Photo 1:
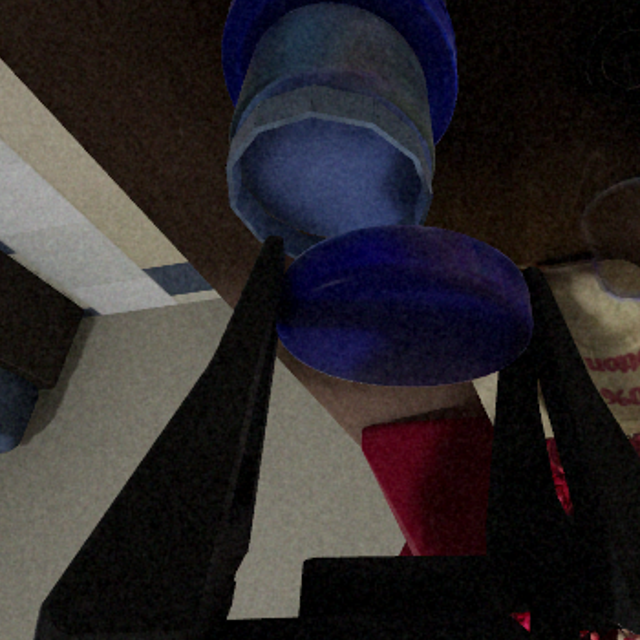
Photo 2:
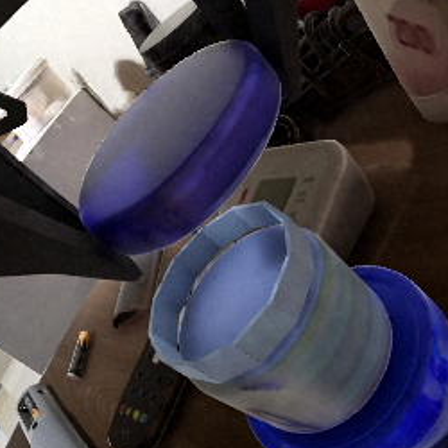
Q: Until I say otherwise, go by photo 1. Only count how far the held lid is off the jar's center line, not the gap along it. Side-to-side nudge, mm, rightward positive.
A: -19 mm
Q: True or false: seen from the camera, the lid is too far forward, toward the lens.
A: False
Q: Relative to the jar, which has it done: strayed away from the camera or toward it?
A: away
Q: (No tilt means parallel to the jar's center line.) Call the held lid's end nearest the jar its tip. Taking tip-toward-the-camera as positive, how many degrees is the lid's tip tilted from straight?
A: 4 degrees
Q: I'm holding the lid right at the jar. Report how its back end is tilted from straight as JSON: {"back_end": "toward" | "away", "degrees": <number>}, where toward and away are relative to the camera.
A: {"back_end": "away", "degrees": 4}
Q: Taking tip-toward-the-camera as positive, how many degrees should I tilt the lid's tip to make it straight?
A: -4 degrees
